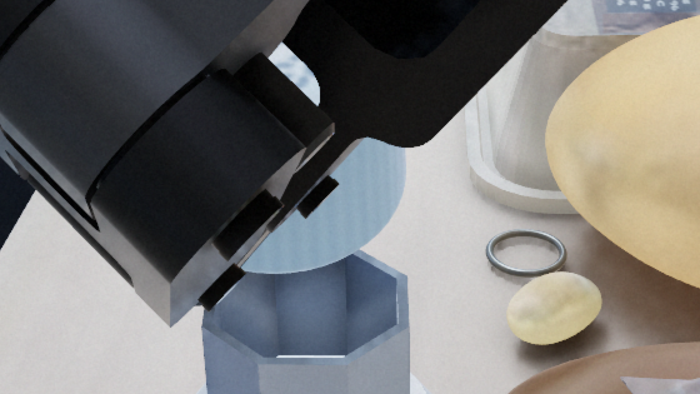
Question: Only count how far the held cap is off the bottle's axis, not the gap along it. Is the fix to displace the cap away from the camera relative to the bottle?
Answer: No

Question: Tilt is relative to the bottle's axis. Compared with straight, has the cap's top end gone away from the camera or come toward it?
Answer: Toward

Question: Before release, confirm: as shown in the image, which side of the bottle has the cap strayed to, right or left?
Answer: Left

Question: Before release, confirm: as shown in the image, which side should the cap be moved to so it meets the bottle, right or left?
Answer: Right
